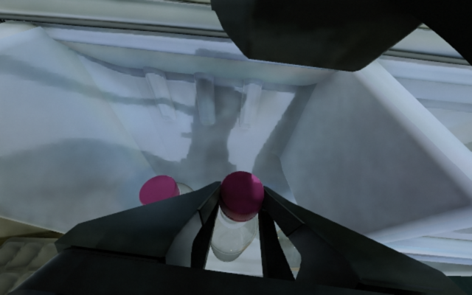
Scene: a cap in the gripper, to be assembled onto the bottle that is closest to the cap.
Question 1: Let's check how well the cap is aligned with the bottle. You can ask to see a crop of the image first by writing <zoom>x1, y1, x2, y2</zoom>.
<zoom>210, 160, 310, 260</zoom>
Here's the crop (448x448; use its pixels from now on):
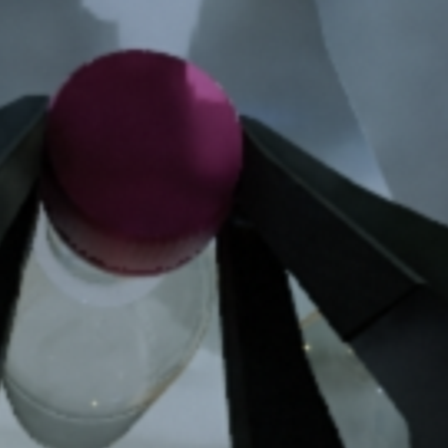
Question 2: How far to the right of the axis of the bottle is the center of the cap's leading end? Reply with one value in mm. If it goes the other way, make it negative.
3.3
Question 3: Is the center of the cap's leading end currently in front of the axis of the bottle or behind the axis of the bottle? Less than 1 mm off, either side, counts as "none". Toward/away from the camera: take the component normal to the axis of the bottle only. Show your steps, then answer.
Leading end at (133, 175), bottle at (108, 205)
Gap along the axis ≈ 28.1 mm
Pushed straight on, it lands at (119, 232)
Its miss has a component of 23.5 px toward the viewer
Scale that way ≈ 5.11 px/mm
Offset = 23.5 / 5.11 = 4.6 mm
Answer: In front
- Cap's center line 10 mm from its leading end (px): (140, 150)
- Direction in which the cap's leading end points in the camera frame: [-0.09, 0.67, 0.74]
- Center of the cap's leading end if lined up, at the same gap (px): (119, 145)
